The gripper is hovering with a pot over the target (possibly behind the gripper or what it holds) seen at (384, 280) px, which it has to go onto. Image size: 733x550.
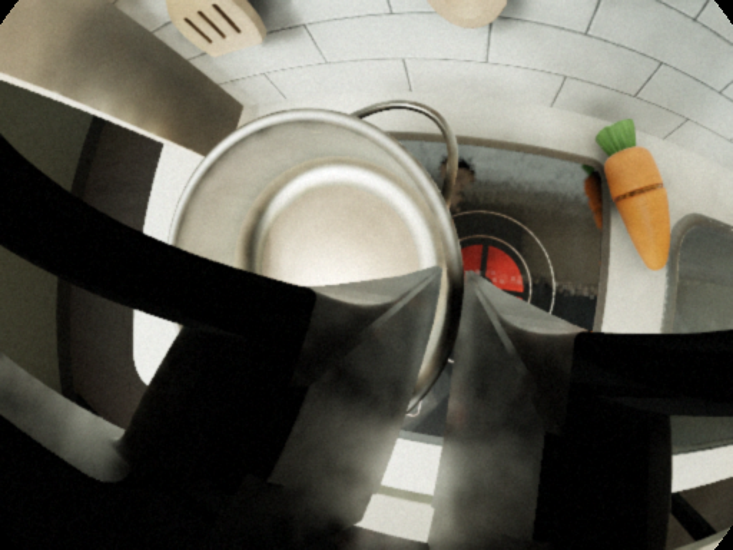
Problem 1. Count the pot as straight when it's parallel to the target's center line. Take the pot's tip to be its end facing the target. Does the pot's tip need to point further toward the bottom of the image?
Yes

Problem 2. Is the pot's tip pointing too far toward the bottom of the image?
No

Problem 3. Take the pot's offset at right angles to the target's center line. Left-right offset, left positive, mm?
18.0 mm

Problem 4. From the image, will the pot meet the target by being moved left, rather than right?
No

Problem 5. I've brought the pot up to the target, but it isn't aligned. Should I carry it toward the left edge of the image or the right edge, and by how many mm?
The right edge, 18.0 mm

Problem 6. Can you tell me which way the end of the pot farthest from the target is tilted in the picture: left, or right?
Left

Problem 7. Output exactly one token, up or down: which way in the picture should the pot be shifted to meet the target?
down

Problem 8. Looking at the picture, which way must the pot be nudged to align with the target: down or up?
Down
